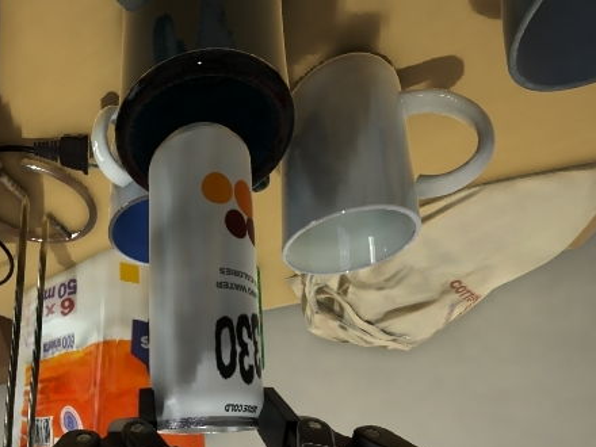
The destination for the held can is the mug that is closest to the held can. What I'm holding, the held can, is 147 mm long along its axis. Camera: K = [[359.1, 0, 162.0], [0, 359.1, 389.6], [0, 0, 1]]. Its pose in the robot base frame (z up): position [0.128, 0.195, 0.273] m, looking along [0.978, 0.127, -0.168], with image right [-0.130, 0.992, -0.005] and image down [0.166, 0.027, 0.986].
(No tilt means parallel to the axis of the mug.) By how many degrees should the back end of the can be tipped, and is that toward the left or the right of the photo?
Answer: 2°, toward the left.
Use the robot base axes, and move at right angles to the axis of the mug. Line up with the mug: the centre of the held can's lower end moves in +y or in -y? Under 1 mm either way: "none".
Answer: +y
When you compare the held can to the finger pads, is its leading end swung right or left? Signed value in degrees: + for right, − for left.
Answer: -1
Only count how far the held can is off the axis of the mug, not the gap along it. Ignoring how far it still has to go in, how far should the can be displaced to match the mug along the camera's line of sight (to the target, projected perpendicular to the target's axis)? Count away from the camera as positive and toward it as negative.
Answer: +15 mm
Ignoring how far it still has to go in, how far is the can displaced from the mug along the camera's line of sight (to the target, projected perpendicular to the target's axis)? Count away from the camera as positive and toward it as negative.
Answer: -15 mm
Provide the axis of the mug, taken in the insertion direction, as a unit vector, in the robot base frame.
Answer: [0.00, 0.00, -1.00]
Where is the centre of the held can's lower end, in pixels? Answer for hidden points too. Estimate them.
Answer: [198, 159]
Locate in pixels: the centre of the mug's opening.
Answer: [201, 147]
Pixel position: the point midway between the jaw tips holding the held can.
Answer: [204, 404]
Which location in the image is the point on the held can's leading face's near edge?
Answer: [197, 120]
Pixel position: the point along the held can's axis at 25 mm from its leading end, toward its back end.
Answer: [200, 199]
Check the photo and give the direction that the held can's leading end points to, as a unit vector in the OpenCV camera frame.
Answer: [-0.03, -0.98, 0.18]
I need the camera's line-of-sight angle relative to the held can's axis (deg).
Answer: 47 degrees
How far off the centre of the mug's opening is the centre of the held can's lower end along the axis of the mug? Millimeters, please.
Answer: 21 mm
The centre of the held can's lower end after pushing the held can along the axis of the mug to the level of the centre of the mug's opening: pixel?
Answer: [198, 125]
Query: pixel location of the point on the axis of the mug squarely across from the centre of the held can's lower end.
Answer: [202, 179]
